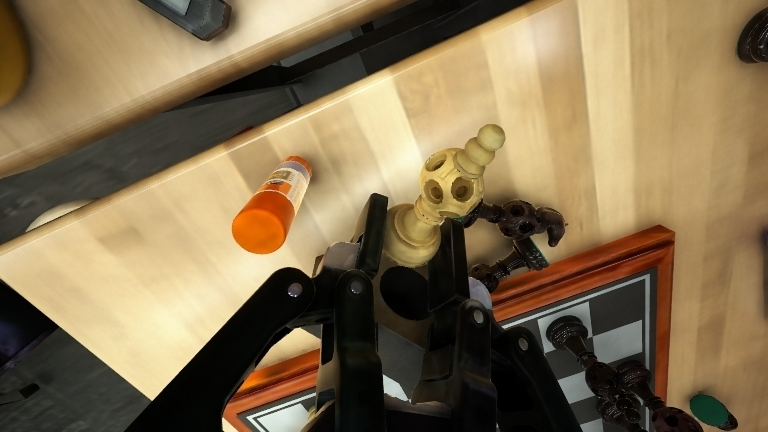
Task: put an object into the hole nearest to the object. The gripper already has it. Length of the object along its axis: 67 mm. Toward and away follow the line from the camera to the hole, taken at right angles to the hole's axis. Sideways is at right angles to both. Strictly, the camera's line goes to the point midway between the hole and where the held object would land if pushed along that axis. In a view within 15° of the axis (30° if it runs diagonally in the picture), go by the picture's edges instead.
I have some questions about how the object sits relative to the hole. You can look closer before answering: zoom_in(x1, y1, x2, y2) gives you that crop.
zoom_in(280, 0, 630, 350)
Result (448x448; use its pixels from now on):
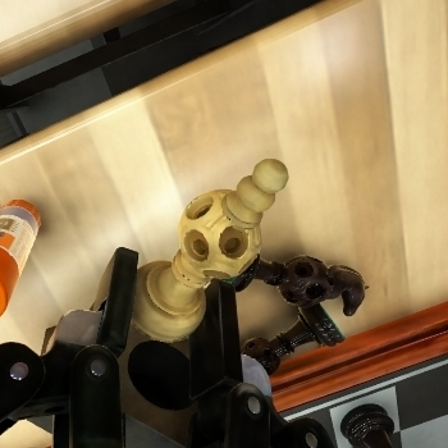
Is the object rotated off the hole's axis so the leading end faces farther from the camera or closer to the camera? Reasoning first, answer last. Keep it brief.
If it were straight, the object would be seen about 52° from end-on
It's seen about 35° from end-on
Its tail end leans 52 - 35 = 17° closer to the camera, so its leading end points farther from the camera
Answer: farther
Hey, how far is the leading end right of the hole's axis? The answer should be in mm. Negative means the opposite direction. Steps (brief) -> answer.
Leading end at x=161, y=304, hole at x=164, y=373
Gap along the axis ≈ 27.8 mm
Pushed straight in, it lands at x=131, y=351
Its miss has a component of 39.3 px left
Scale that way ≈ 2.59 px/mm
Offset = 39.3 / 2.59 = 15.2 mm
Answer: -15.2
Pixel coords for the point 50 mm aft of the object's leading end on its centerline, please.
x=233, y=213
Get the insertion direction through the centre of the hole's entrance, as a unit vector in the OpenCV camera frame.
[-0.37, 0.71, 0.60]
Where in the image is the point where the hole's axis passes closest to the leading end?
x=197, y=328
